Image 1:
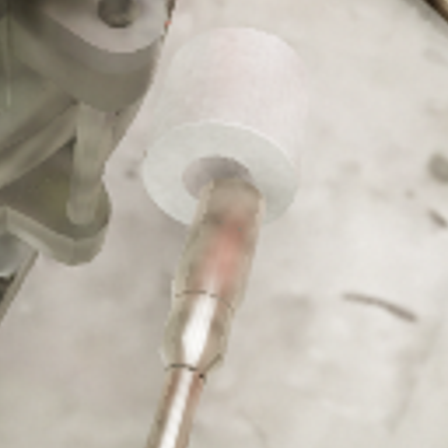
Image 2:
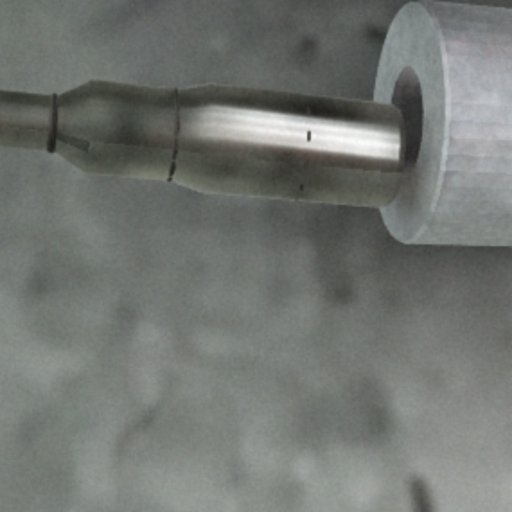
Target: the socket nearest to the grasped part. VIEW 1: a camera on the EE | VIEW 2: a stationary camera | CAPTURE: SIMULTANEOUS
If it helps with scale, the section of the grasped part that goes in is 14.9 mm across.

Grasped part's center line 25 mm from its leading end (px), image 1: (208, 289)
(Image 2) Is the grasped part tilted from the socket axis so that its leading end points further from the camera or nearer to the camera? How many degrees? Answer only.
3° nearer
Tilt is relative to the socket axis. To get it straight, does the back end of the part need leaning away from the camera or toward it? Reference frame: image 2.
Toward the camera
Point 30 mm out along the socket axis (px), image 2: (189, 109)
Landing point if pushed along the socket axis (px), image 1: (234, 193)
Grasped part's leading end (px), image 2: (392, 156)
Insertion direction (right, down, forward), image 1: [0.24, -0.78, 0.58]
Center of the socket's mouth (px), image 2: (405, 122)
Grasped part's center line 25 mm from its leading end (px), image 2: (212, 138)
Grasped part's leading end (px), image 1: (233, 199)
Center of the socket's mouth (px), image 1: (217, 181)
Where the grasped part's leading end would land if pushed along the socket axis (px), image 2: (403, 157)
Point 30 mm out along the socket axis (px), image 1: (196, 291)
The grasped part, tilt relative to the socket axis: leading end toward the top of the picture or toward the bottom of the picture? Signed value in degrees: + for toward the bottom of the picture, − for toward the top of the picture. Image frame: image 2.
3
